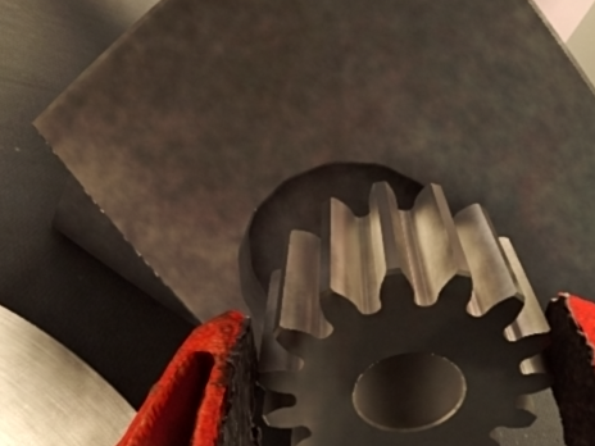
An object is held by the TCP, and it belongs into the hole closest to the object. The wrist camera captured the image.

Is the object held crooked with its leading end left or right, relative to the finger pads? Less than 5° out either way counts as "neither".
neither

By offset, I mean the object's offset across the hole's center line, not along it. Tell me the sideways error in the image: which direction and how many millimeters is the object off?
Right, 7.6 mm

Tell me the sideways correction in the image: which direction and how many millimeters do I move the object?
Left, 7.6 mm

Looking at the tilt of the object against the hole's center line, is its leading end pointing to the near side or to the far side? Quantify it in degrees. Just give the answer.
near side, 13°

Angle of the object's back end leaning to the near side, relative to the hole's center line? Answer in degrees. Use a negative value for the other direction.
-13

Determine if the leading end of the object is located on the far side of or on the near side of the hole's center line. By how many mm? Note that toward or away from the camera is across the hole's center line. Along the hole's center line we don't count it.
near side, 0.3 mm

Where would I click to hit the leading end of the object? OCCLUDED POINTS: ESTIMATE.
(394, 291)

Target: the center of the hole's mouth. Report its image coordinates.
(349, 271)

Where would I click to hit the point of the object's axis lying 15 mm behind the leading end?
(402, 347)

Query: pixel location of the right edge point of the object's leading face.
(515, 273)

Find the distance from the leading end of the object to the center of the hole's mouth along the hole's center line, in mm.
13.2 mm

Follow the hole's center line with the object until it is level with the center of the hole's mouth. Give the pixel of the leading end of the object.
(388, 264)

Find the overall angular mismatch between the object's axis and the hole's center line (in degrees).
13°
